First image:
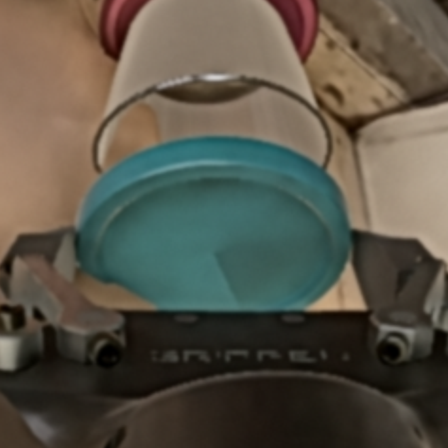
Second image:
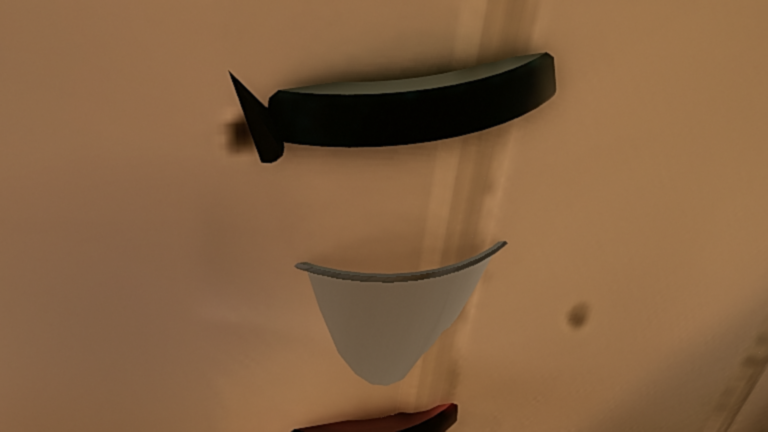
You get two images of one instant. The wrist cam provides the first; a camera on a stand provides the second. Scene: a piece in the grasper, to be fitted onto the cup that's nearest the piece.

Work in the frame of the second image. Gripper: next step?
Tilt the piece's tail end 8 degrees to the right and 3 degrees toward the viewer, pivoting on its leading end. Move the piece 1.1 mm to the right and 0.5 mm away from the viewer. Then guide it straight on.
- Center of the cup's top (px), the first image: [213, 160]
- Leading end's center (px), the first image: [213, 236]
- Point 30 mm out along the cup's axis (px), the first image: [217, 241]
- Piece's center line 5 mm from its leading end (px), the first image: [214, 250]
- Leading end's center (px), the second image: [374, 57]
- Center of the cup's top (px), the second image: [369, 169]
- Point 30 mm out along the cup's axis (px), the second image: [380, 50]
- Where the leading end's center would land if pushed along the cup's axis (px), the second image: [365, 169]
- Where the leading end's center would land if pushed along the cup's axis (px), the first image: [210, 159]
